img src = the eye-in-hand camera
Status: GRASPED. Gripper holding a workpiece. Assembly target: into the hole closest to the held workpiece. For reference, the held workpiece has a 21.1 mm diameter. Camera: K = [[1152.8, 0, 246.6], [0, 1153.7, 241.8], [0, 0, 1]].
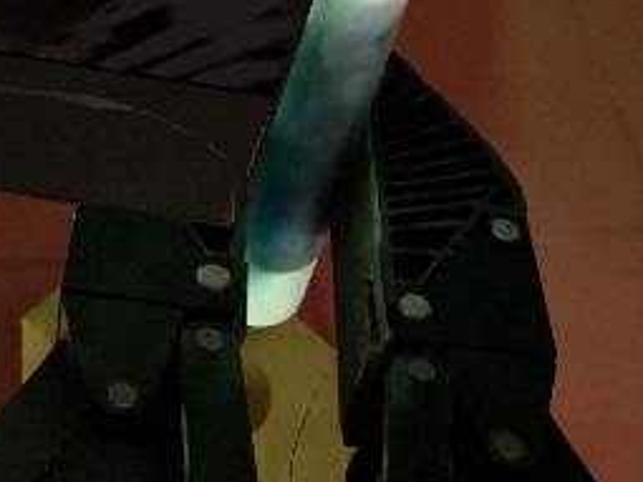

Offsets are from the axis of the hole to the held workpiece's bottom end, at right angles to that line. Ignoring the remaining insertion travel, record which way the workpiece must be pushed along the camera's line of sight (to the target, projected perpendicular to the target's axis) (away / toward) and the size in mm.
Toward, 6 mm

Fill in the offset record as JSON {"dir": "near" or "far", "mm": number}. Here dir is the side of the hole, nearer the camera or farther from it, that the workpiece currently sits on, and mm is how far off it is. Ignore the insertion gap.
{"dir": "far", "mm": 6}

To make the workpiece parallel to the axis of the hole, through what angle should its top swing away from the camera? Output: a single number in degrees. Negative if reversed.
-10

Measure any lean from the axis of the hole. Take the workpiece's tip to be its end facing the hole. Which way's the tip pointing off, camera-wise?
Toward the camera.

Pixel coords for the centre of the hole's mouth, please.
(219, 393)

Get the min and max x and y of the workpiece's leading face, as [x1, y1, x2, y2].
[201, 251, 301, 328]

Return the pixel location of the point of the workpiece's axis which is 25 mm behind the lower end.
(277, 198)

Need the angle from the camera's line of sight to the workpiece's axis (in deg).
42

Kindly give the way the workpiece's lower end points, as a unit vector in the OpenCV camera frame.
[-0.18, 0.68, 0.71]

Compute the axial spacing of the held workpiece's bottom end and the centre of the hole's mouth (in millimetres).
34

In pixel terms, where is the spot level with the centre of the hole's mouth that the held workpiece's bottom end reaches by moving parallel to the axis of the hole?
(227, 367)
